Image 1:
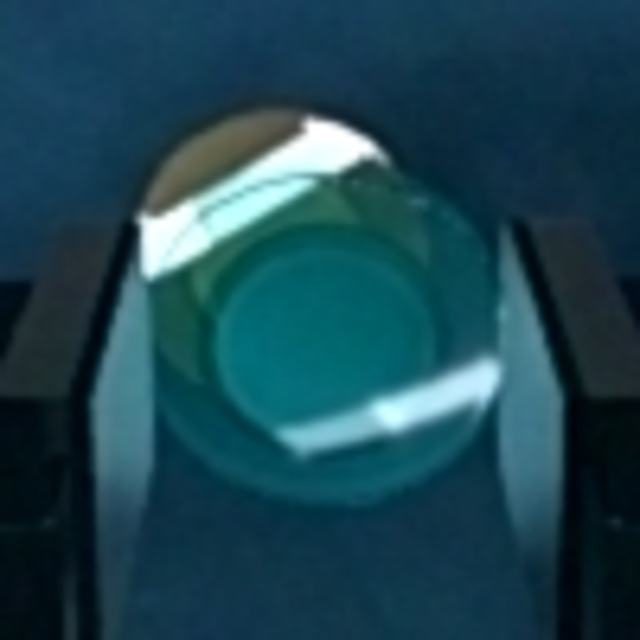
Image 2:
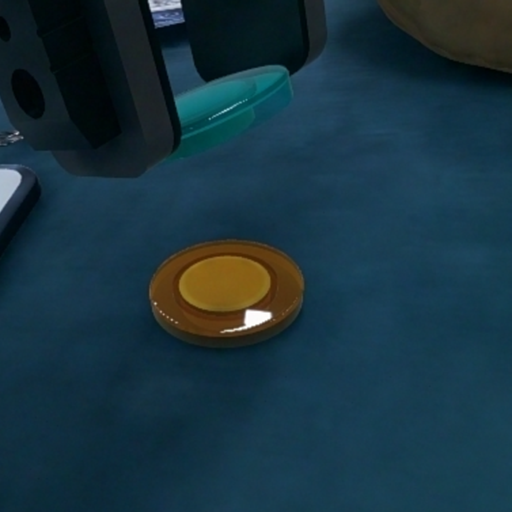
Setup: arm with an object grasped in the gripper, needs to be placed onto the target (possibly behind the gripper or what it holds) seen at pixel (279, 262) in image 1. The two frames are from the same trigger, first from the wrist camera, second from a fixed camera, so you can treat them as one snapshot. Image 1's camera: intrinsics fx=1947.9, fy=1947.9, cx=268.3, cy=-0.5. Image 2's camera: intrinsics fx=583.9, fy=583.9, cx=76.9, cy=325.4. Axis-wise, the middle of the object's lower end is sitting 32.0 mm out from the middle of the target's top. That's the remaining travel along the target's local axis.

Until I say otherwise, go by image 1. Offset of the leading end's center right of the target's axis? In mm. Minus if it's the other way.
4.5
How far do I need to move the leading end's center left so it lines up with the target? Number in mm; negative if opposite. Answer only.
4.5
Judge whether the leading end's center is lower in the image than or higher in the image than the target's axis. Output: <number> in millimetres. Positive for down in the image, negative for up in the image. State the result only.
-0.2
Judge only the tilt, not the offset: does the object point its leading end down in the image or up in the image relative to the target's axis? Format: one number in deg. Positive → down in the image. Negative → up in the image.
-18
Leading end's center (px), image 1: (324, 316)
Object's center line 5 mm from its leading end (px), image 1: (324, 345)
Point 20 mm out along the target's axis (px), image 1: (274, 295)
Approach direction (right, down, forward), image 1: [0.03, -0.01, 1.00]
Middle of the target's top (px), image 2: (223, 278)
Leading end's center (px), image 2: (199, 138)
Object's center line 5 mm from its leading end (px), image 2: (189, 108)
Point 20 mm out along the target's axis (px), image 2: (219, 190)
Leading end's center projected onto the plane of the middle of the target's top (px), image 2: (209, 290)
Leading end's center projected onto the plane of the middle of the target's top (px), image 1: (323, 260)
